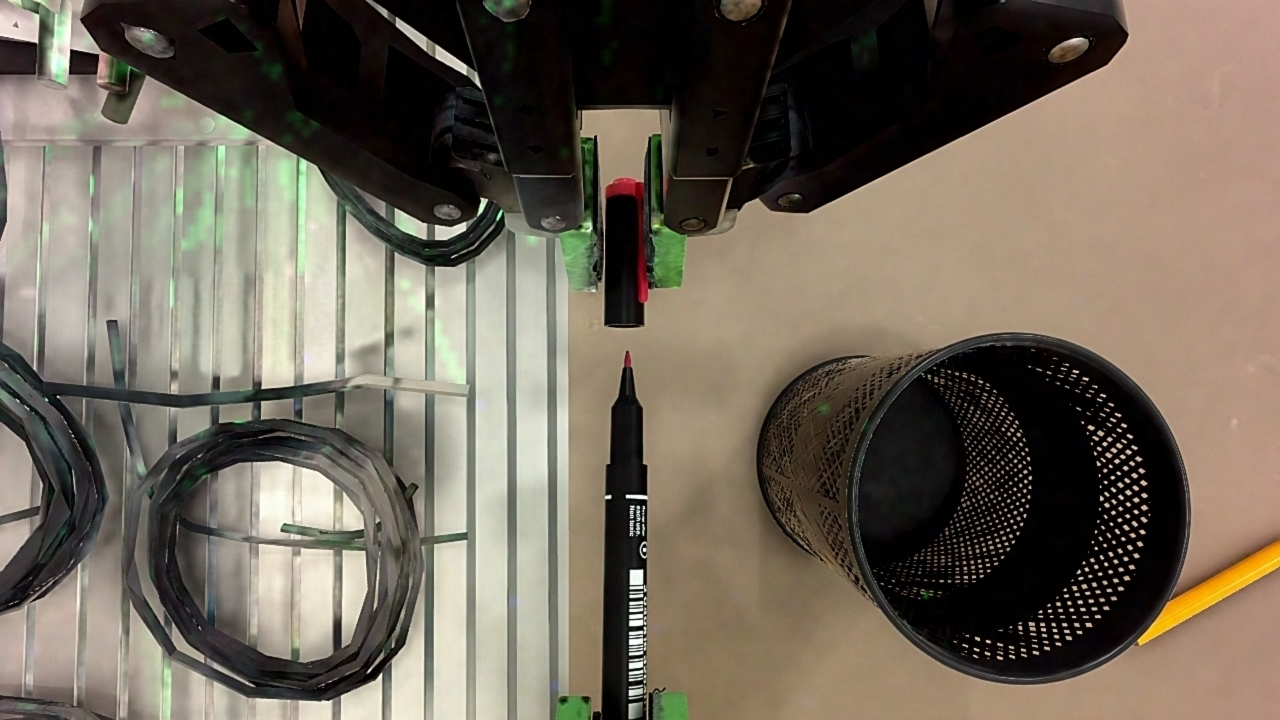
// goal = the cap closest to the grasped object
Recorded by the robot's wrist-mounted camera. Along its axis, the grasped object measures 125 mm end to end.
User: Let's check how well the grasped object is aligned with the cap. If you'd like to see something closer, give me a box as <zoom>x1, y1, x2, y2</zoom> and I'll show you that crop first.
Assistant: <zoom>510, 300, 680, 470</zoom>
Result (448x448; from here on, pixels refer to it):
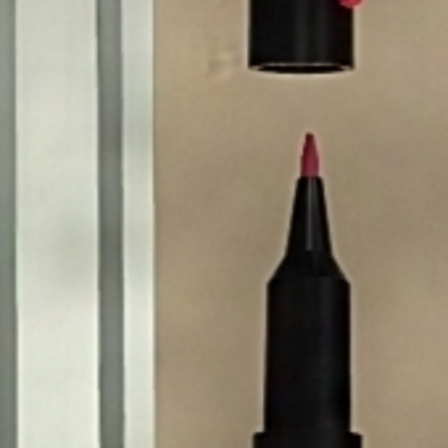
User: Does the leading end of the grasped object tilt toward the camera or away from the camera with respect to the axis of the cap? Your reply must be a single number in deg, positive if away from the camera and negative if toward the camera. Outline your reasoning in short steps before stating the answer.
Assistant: If it were straight, the grasped object would be seen about 87° from end-on
It's seen about 73° from end-on
Its tail end leans 87 - 73 = 14° toward the camera, so its leading end points away from the camera
Answer: 14
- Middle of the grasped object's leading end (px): (310, 132)
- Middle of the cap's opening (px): (301, 69)
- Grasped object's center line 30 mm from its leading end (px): (307, 425)
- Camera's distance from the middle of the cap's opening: 16.4 cm
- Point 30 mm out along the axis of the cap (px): (300, 368)
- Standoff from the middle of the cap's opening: 6.1 mm
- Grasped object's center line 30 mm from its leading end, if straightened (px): (309, 425)
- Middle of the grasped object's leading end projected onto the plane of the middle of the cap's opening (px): (310, 72)
